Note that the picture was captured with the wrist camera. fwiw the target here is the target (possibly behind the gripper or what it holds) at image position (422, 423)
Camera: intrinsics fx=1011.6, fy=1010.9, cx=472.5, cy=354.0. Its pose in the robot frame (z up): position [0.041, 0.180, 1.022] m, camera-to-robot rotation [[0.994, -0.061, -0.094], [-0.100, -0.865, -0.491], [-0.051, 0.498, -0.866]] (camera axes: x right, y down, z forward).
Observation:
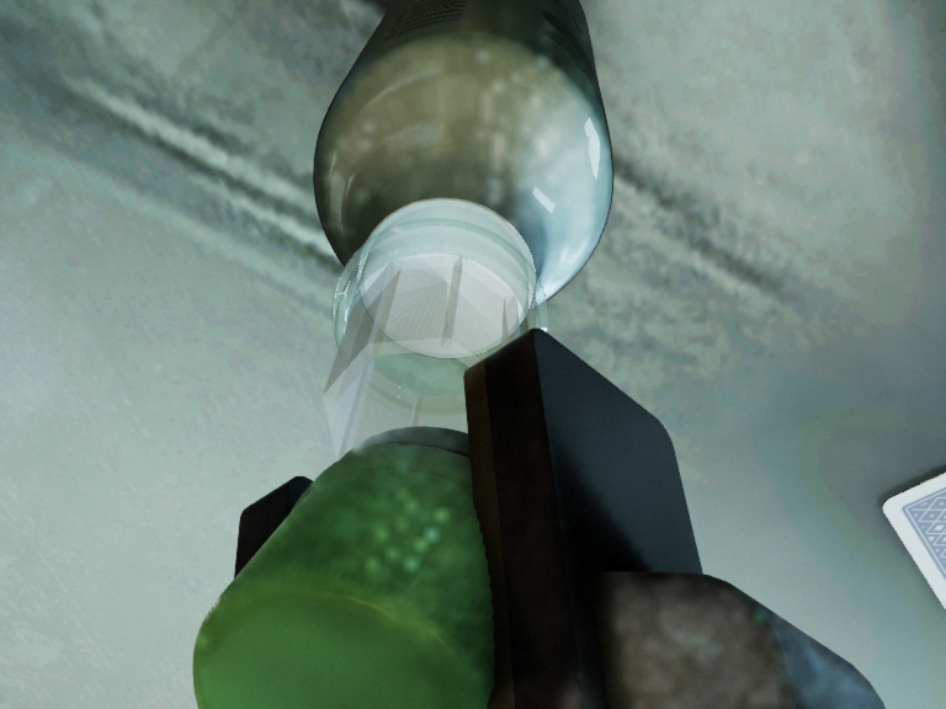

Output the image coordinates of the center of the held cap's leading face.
(445, 547)

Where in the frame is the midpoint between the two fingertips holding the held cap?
(450, 464)

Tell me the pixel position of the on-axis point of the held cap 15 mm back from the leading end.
(382, 655)

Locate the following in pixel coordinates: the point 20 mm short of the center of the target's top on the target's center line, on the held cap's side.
(399, 555)

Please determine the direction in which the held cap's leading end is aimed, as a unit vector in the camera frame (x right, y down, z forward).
[0.30, -0.39, 0.87]

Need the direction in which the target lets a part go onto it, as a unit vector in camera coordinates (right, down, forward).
[0.05, -0.50, 0.87]

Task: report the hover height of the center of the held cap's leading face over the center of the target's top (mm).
14.8 mm

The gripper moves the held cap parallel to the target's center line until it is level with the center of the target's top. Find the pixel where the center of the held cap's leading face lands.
(456, 452)

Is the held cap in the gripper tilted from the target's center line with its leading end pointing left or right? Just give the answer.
right

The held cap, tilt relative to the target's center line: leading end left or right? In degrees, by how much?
right, 15°

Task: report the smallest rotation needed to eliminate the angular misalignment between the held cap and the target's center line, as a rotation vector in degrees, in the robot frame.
[7, 14, 0]

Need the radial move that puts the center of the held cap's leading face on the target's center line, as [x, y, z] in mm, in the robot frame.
[-3.1, 3.8, 0.0]

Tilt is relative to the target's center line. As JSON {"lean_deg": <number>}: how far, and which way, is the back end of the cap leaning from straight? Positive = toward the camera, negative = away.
{"lean_deg": 4}

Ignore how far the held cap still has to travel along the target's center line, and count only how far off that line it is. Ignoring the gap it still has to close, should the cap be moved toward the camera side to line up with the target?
Yes

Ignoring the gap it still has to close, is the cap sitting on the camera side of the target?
No

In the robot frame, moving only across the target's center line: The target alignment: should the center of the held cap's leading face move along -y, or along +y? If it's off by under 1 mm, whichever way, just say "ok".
+y

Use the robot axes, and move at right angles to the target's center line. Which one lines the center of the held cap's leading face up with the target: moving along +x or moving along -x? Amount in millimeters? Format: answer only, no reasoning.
-x, 3.1 mm
